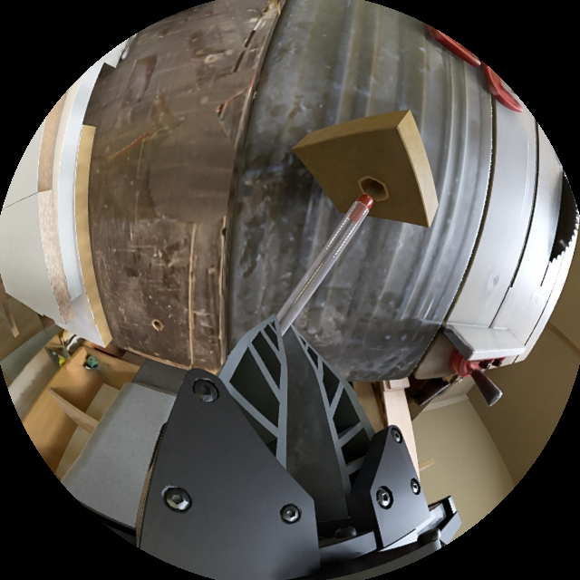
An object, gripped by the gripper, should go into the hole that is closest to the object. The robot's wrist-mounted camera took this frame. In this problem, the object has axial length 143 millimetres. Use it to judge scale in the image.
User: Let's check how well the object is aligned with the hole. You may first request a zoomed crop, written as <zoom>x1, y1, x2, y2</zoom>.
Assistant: <zoom>320, 140, 440, 260</zoom>
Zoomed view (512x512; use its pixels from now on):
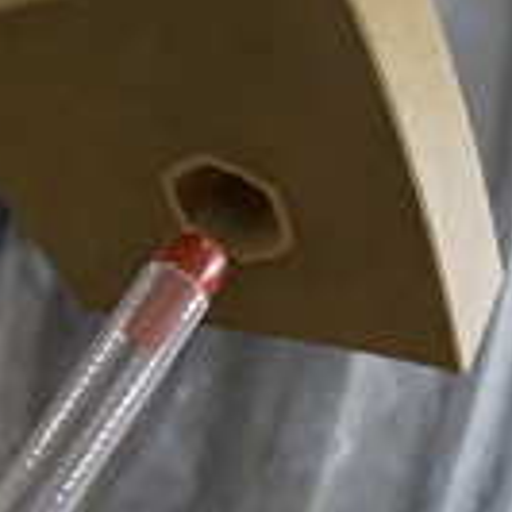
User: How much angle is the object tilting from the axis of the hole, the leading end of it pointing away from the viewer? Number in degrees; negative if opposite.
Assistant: -12
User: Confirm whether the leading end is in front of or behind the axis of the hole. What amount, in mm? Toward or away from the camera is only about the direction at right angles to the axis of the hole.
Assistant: in front, 2 mm
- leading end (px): [204, 243]
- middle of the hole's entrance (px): [226, 210]
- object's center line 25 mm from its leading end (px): [79, 429]
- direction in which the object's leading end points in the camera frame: [0.56, -0.81, -0.16]
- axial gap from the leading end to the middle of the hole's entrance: 8 mm
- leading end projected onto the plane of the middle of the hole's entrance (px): [233, 199]
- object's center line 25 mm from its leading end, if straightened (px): [89, 418]
